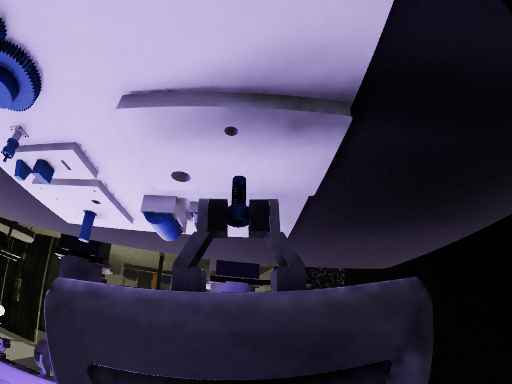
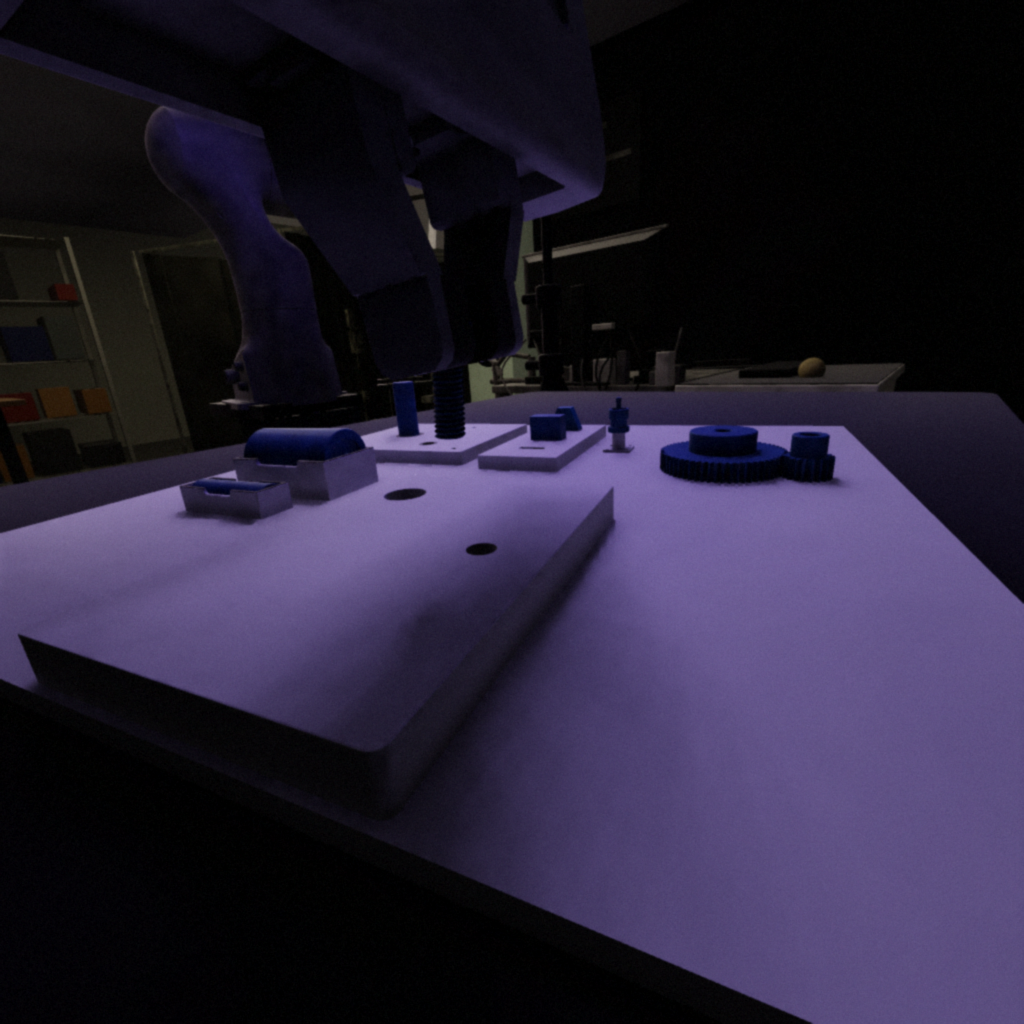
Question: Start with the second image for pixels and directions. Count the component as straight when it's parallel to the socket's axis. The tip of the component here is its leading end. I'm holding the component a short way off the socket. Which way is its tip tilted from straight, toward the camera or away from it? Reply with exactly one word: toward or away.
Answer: away
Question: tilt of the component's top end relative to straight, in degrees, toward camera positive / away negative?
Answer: +4°
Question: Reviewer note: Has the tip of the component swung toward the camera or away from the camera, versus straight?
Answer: The tip has swung 4° away from the camera.
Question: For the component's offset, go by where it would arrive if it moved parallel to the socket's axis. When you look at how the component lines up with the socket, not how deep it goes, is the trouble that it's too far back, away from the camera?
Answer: No
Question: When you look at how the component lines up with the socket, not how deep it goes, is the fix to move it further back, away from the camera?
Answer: Yes
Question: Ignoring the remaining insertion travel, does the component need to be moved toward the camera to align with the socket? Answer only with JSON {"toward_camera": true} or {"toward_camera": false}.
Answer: {"toward_camera": false}
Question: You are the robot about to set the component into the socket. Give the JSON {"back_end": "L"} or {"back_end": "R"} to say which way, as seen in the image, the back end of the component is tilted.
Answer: {"back_end": "R"}
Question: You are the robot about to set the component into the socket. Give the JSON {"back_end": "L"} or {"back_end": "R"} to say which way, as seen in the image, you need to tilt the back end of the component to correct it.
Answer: {"back_end": "L"}
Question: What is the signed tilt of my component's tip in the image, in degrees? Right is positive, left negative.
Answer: -4°
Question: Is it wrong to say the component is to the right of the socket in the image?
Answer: Yes
